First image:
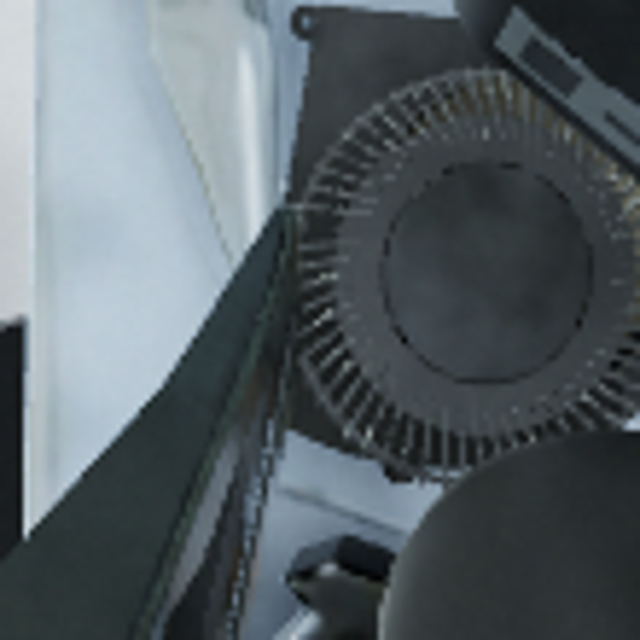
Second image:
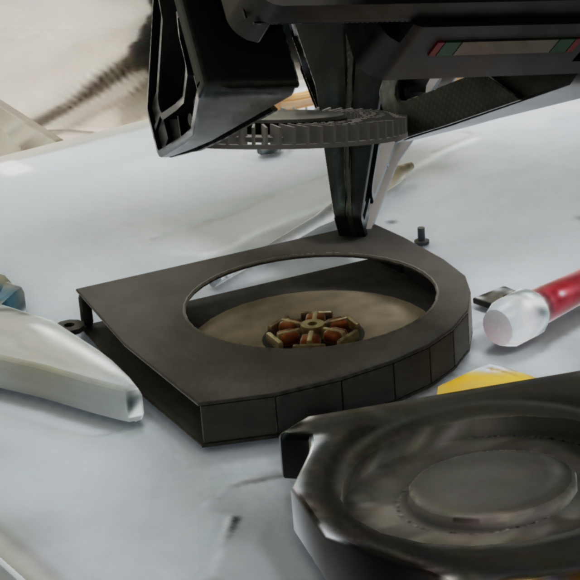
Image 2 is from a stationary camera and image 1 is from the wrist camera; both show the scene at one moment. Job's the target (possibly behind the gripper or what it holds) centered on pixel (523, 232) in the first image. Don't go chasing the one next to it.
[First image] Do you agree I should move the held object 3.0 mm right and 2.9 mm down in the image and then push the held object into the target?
Not yet. Swing the held object's rear end 9.2 degrees left and 9.3 degrees down in the image, pivoting on its leading end. Then make that move, and push it straight in.
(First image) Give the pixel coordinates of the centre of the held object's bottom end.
[485, 267]
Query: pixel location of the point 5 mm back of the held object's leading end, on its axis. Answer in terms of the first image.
[487, 269]
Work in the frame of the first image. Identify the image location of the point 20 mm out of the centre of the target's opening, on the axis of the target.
[515, 255]
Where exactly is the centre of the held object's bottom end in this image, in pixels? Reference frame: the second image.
[281, 137]
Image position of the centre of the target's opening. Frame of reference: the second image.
[310, 299]
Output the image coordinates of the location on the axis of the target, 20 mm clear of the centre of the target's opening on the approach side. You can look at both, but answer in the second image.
[304, 221]
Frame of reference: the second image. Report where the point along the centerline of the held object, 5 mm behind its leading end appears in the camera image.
[280, 115]
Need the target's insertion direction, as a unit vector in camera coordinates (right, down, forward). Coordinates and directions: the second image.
[0.07, 0.93, 0.37]
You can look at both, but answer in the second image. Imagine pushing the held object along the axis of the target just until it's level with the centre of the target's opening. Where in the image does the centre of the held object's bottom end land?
[294, 298]
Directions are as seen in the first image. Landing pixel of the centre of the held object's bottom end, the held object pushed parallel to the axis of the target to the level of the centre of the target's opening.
[507, 216]
